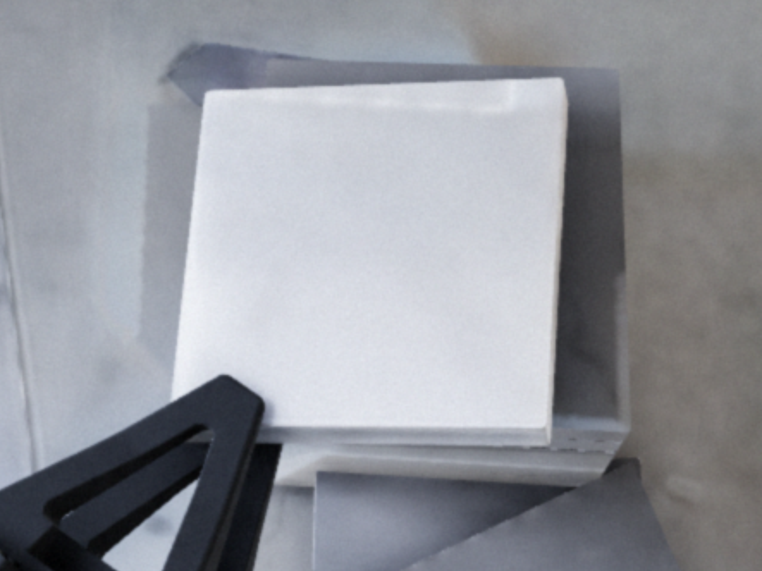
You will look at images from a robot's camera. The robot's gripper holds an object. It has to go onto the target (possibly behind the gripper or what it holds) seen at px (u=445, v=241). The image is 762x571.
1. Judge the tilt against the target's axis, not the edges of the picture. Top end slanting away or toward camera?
away
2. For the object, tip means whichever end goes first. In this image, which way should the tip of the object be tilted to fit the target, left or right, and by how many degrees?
Left, 11 degrees
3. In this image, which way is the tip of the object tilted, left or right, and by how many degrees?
Right, 11 degrees
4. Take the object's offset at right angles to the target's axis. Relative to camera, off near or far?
Near
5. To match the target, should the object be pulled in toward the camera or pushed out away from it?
Pushed out
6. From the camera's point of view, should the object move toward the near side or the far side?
Toward the far side.
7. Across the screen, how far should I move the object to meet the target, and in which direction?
17 mm to the right
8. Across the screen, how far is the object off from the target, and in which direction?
17 mm to the left
